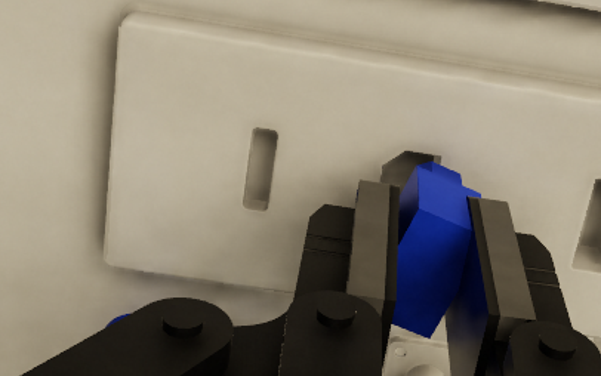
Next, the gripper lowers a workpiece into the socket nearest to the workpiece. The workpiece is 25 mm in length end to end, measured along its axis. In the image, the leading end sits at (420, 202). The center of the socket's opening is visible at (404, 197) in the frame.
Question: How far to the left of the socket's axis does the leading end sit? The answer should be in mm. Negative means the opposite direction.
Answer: -2.9

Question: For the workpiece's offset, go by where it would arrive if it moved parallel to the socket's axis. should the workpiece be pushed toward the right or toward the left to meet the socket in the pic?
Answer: toward the left

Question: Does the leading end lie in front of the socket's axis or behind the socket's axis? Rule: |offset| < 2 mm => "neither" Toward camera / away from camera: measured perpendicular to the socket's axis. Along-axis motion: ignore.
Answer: neither
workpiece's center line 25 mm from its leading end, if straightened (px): (422, 275)
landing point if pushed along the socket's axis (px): (420, 199)
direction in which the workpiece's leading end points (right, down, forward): [-0.02, -0.39, 0.92]

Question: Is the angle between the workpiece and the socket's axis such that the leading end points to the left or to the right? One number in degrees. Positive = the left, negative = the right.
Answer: 0.7
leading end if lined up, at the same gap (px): (404, 200)
